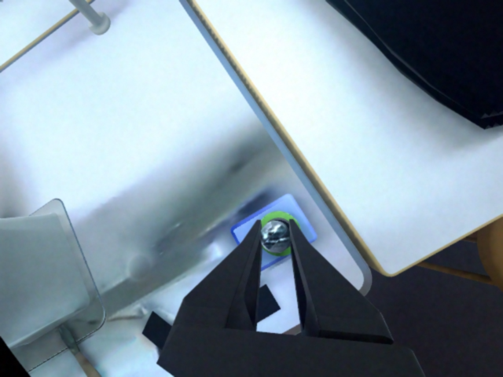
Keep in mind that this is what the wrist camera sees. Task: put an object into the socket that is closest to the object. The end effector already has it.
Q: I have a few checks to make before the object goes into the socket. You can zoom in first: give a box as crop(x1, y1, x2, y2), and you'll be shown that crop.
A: crop(220, 190, 320, 290)
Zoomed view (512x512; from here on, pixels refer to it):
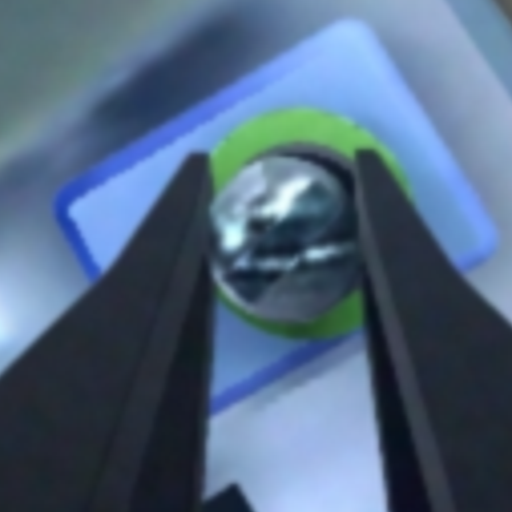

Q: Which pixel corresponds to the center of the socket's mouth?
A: [302, 224]

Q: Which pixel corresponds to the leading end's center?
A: [284, 232]

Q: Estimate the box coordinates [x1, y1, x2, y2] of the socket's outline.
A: [231, 152, 374, 297]

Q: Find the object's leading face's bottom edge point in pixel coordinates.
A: [286, 310]

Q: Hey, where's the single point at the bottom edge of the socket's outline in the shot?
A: [303, 297]

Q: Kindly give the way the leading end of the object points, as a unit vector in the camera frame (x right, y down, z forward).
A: [0.16, 0.15, 0.98]

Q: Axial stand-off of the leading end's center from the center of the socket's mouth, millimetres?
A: Can't tell exactly when looking along the axis: probably 3 to 19 mm. A side view would help.

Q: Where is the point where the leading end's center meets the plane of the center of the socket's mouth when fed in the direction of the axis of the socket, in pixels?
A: [284, 221]

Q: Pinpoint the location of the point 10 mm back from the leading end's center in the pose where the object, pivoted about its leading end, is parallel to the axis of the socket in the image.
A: [285, 245]

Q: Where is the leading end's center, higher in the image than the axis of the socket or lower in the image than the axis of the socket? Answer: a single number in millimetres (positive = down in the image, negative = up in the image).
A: -0.4

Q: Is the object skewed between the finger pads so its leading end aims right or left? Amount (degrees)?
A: 0°

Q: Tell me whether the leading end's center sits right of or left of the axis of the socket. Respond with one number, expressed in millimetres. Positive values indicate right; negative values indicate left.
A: -3.0

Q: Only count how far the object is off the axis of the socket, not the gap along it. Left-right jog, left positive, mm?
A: -3.0 mm
